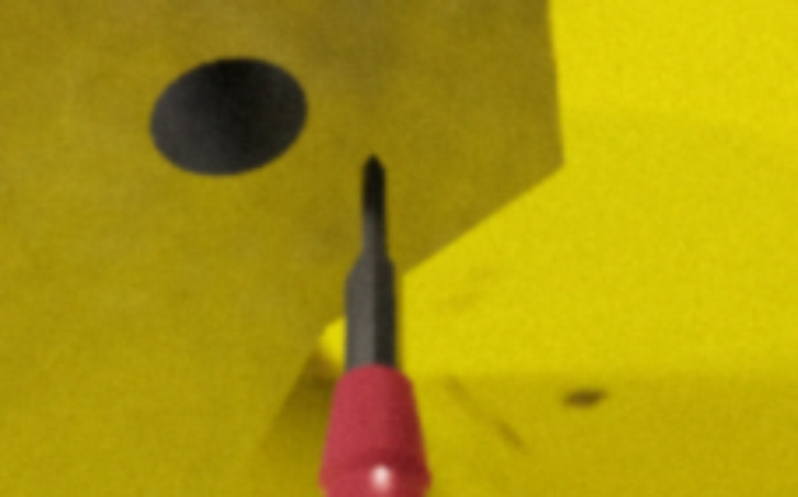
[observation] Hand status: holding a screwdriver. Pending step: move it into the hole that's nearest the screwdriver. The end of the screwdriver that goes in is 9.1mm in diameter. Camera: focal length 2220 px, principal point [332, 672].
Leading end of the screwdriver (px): [373, 153]
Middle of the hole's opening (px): [229, 118]
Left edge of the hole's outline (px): [151, 138]
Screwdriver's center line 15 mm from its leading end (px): [374, 327]
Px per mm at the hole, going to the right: 15.1
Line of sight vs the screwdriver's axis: 46°
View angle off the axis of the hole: 45°
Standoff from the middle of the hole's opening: 2 mm
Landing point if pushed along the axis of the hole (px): [367, 131]
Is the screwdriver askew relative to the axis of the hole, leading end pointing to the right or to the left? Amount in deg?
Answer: Right, 11°
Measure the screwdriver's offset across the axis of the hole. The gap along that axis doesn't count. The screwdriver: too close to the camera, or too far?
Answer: Too far
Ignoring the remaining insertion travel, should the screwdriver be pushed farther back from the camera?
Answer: No.
